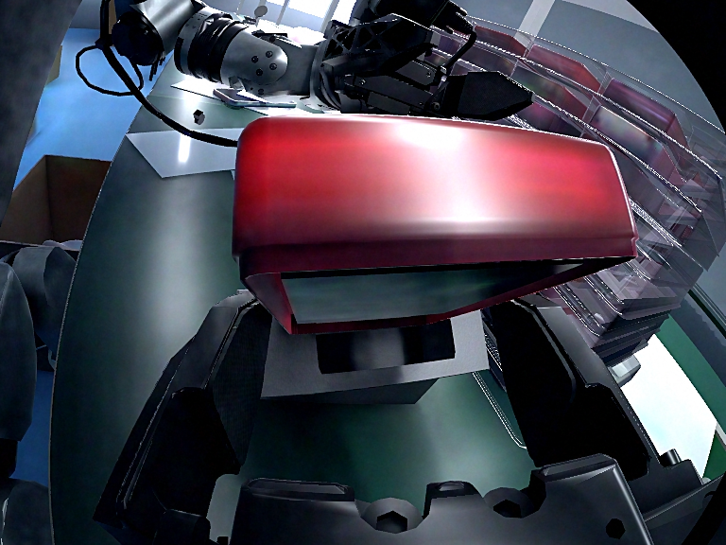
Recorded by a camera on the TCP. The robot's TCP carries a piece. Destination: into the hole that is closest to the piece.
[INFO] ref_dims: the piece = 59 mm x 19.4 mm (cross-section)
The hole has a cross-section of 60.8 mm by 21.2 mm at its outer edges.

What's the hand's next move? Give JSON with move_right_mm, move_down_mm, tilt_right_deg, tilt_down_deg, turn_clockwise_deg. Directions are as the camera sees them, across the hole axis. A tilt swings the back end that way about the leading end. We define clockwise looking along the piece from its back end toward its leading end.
{"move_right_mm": 13.9, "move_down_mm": 13.9, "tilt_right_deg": 3, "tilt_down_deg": -4, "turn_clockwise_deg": -1}
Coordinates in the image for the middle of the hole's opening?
(388, 342)
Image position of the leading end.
(357, 307)
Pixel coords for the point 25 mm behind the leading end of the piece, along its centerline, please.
(367, 298)
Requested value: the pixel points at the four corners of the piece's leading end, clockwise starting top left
(288, 288), (420, 280), (424, 324), (290, 334)
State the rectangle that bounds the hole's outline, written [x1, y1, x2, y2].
[314, 311, 456, 374]
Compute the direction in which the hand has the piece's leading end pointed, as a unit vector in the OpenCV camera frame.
[-0.15, 0.22, 0.96]
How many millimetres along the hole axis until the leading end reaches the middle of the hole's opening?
3 mm
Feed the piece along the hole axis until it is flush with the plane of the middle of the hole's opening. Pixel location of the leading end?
(356, 308)
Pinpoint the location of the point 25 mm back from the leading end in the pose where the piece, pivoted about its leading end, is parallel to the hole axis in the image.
(371, 292)
